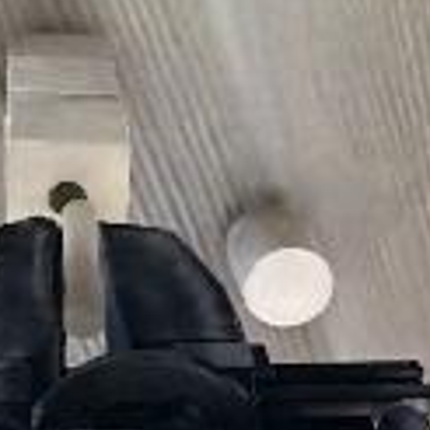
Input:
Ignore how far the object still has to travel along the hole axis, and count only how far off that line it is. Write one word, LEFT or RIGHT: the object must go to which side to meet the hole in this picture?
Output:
LEFT
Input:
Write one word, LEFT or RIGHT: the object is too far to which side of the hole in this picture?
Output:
RIGHT
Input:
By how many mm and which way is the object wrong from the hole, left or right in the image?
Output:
2.5 mm right
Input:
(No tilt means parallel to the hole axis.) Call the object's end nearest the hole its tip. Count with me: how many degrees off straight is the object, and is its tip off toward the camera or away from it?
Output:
3 degrees, away from the camera.
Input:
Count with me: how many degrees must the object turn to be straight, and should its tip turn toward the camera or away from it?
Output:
3 degrees, toward the camera.
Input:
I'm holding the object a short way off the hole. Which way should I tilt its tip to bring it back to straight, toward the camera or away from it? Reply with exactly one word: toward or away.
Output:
toward
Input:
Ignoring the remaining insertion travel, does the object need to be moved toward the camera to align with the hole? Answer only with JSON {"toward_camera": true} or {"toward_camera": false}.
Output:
{"toward_camera": true}
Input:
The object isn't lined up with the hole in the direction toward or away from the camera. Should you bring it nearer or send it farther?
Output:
Nearer
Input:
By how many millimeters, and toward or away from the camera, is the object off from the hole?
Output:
2.5 mm away from the camera.
